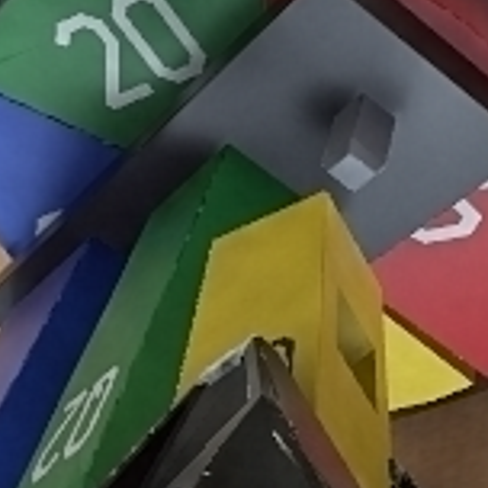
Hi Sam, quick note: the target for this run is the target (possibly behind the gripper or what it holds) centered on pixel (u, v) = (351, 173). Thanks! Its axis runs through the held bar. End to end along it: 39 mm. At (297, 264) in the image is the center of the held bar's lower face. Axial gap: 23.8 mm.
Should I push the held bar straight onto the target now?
No. Swing the held bar's back end 7 degrees to the left and 15 degrees away from the viewer, pivoting on its leading end. Roll it 22 degrees anticlockwise, as seen from its back end. Shift the held bar 3 mm to the right and 7 mm away from the viewer. Then slide it straight on.

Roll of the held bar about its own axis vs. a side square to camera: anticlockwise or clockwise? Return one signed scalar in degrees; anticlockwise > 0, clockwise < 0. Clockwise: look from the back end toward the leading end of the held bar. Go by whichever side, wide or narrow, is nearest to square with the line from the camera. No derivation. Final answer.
32
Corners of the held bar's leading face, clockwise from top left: (211, 239), (325, 188), (382, 289), (271, 336)
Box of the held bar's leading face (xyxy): [211, 188, 382, 336]
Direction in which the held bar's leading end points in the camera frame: [0.00, -0.33, 0.94]
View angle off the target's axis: 42 degrees
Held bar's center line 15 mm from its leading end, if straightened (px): (264, 377)
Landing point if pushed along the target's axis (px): (337, 130)
